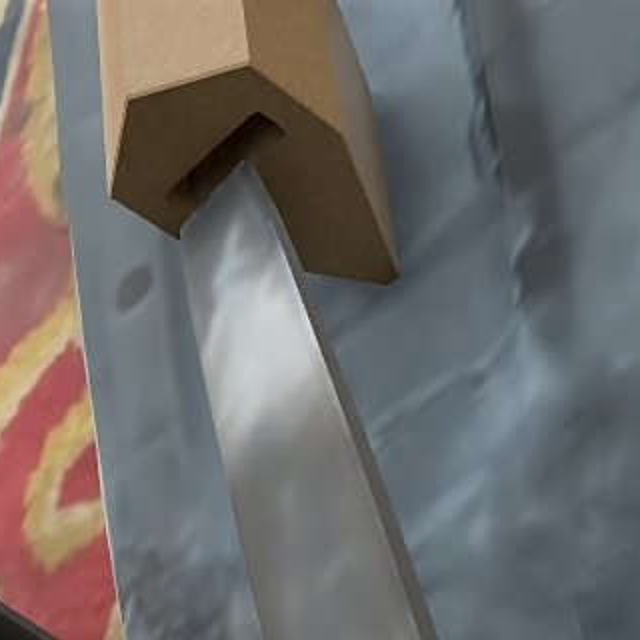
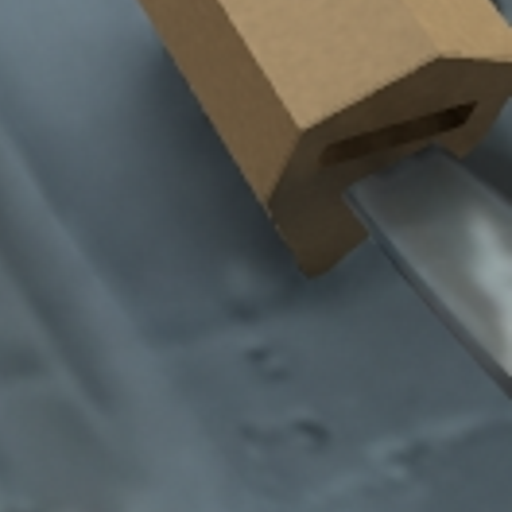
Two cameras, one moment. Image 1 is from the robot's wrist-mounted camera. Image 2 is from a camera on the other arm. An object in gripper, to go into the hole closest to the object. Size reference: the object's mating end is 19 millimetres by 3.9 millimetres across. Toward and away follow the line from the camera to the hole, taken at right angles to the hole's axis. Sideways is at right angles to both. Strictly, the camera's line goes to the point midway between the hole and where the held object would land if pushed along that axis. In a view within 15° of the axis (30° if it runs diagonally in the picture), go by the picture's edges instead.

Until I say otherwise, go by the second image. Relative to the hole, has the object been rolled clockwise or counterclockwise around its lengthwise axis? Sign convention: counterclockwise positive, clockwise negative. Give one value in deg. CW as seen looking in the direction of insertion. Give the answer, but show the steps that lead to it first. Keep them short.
Across its leading end, its midline runs from (341, 191) to (435, 143)
Matched to the hole, that would run from (341, 192) to (436, 143)
So it's rolled about 1° clockwise
=> -1
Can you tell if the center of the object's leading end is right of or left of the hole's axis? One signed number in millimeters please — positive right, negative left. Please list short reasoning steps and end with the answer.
Leading end at (388, 167), hole at (395, 135)
Gap along the axis ≈ 3.8 mm
Pushed straight in, it lands at (373, 144)
Its miss has a component of 23.2 px left
Scale that way ≈ 8.32 px/mm
Offset = 23.2 / 8.32 = 2.8 mm
=> -2.8
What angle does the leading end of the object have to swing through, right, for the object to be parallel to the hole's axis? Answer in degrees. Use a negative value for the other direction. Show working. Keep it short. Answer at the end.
Leading end at (388, 167)
20 mm back along its center line: (500, 282)
If it were straight, that would be at (472, 296)
The difference has a component of 31.4 px right
At about 8.7 px/mm, that's 31.4 / 8.7 = 3.6 mm
Its back end leans asin(3.6 / 20) = 10° that way, so its leading end points left
=> 10
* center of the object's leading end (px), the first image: (216, 197)
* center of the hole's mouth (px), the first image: (224, 165)
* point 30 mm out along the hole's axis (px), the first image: (240, 316)
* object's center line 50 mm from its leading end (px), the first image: (279, 415)
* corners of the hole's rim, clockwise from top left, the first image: (160, 197), (256, 108), (289, 132), (193, 219)
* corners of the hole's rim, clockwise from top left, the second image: (325, 144), (480, 98), (464, 126), (311, 171)
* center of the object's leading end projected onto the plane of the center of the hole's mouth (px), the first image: (214, 179)
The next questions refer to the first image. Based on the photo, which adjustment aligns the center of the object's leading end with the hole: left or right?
right
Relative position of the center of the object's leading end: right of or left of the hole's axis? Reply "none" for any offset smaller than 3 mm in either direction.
none
